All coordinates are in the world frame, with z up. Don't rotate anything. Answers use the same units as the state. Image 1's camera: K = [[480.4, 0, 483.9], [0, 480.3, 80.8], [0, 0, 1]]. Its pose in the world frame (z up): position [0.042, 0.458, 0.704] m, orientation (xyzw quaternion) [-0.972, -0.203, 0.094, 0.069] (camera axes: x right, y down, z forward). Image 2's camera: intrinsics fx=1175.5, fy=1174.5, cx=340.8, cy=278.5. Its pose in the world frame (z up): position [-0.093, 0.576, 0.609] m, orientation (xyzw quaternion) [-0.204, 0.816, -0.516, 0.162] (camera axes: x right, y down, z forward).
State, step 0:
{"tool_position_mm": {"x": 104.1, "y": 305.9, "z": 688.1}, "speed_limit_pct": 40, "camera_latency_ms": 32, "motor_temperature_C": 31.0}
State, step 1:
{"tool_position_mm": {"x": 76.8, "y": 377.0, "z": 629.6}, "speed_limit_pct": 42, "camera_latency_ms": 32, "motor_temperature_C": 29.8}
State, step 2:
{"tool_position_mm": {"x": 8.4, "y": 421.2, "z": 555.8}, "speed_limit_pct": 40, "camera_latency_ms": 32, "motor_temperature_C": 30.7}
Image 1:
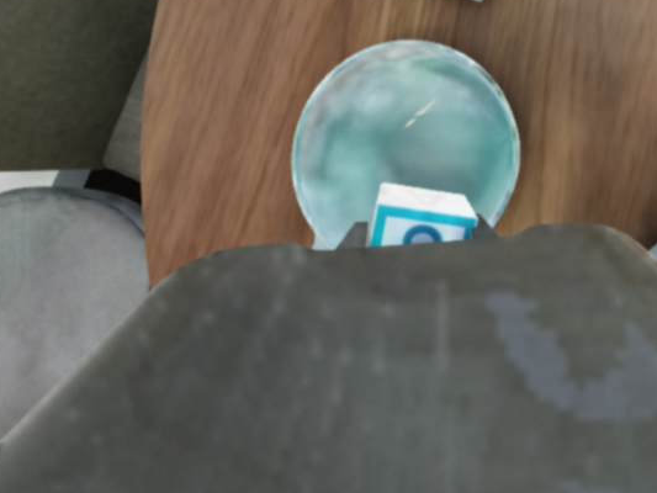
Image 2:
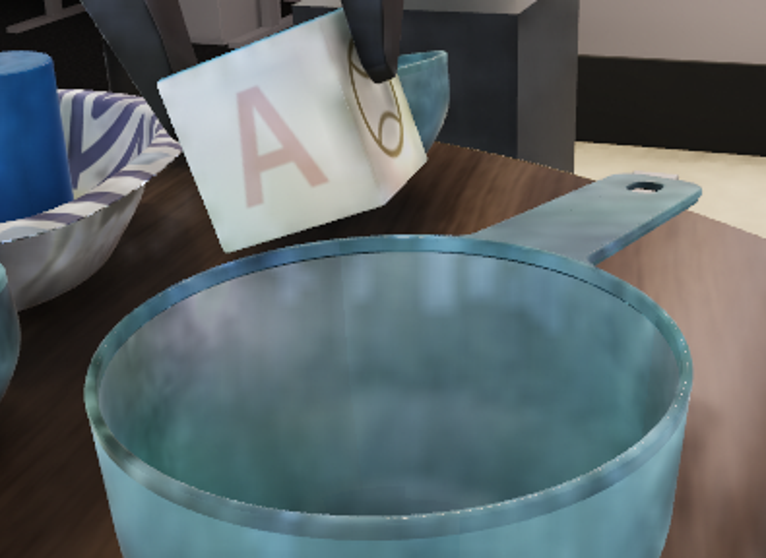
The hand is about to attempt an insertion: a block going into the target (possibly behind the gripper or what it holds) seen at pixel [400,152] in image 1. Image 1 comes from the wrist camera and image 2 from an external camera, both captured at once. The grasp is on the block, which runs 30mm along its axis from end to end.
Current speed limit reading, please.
40%

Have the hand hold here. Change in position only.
{"x": 0.0, "y": 0.0, "z": 0.0}

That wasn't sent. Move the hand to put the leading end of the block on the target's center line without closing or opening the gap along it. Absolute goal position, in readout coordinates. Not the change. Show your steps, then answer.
Now at {"x": 8.4, "y": 421.2, "z": 555.8}
Move by {"x": -21.0, "y": 20.5, "z": 0.0}
x: 8.4 - 21.0 = -12.6
y: 421.2 + 20.5 = 441.7
z: 555.8 + 0.0 = 555.8
Answer: {"x": -12.6, "y": 441.7, "z": 555.8}
